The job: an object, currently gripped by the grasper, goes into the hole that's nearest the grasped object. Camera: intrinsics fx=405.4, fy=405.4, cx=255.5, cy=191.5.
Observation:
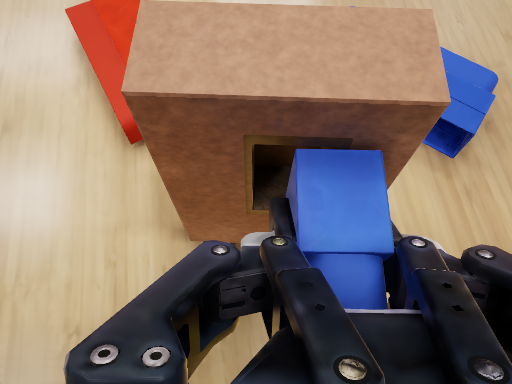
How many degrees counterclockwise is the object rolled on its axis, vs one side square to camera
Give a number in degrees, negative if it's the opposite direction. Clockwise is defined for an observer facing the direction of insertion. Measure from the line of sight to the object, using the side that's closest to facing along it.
-11
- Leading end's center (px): (324, 185)
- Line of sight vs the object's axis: 66 deg
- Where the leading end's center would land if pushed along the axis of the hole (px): (324, 182)
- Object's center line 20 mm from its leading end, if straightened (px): (325, 229)
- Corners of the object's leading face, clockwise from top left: (295, 148), (382, 149), (344, 212), (282, 211)
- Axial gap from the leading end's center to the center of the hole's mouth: 2 mm
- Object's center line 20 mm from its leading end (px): (326, 230)

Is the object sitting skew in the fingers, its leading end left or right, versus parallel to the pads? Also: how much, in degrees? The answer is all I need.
0 deg
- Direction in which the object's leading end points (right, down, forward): [0.01, -0.92, 0.40]
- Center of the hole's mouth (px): (289, 183)

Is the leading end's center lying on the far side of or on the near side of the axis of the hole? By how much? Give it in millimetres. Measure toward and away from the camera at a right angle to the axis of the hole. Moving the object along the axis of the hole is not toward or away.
Near side, 1 mm
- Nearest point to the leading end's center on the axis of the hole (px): (289, 186)
